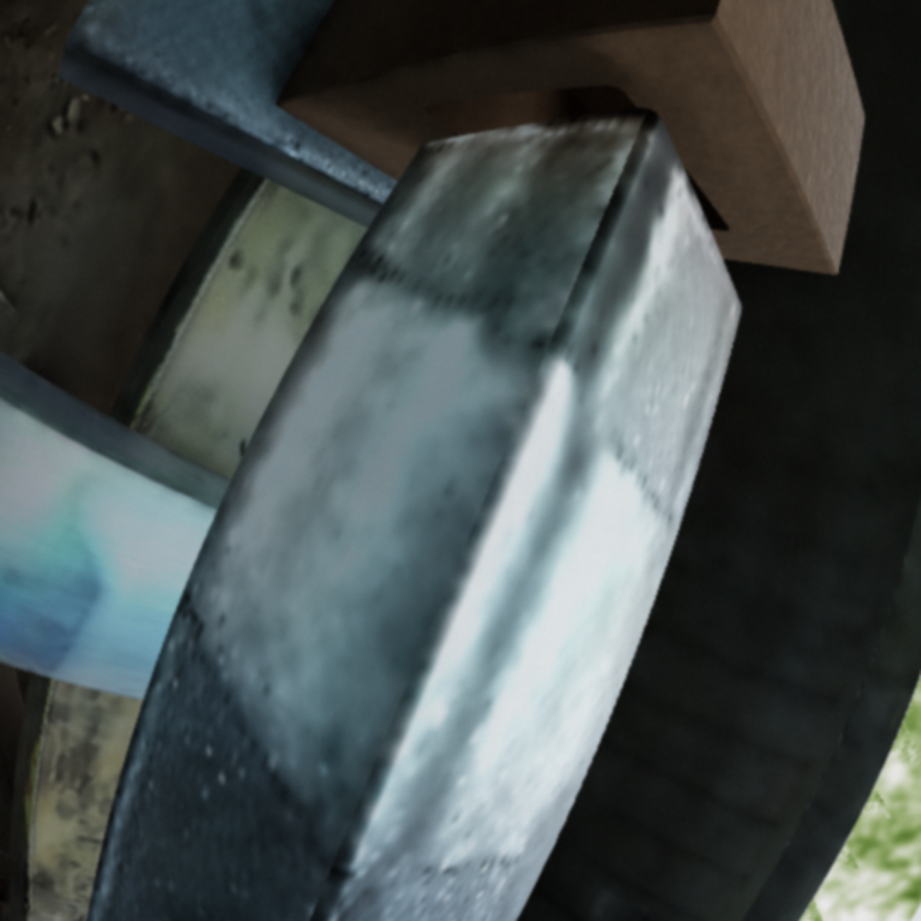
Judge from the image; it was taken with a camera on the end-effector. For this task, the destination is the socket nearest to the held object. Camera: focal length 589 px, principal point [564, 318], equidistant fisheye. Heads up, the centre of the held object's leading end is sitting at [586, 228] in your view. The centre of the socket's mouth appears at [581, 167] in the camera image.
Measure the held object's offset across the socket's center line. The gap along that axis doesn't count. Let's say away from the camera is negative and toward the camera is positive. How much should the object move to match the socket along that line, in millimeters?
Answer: -8.9 mm
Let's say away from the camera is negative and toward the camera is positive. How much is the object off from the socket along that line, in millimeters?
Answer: +8.9 mm
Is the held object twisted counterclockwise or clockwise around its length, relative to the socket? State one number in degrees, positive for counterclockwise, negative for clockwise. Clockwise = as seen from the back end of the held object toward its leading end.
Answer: -1
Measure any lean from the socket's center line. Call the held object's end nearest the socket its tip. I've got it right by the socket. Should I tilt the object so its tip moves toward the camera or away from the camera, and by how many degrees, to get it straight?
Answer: Tip toward the camera, 16°
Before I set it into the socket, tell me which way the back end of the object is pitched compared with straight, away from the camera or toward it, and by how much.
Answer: Toward the camera by 16°
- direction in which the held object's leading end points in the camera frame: [0.35, -0.84, 0.41]
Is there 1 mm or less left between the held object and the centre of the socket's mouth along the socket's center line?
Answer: no
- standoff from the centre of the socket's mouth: 15.4 mm
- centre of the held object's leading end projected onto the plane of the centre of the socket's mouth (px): [611, 159]
